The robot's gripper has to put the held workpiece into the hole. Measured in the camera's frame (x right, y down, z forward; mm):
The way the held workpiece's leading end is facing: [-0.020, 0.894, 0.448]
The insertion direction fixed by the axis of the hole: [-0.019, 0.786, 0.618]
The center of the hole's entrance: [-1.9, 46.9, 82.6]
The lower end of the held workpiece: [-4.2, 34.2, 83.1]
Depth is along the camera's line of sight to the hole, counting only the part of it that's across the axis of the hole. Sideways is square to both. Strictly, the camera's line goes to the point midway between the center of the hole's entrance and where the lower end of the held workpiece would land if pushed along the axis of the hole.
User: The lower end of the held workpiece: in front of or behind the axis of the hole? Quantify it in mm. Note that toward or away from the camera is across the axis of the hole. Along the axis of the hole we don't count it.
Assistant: behind, 8.3 mm
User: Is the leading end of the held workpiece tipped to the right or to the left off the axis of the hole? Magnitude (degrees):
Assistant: 0°
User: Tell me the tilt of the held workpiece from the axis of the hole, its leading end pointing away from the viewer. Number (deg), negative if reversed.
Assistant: -12
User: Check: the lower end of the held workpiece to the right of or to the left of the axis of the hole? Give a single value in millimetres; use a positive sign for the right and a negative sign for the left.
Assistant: -2.2
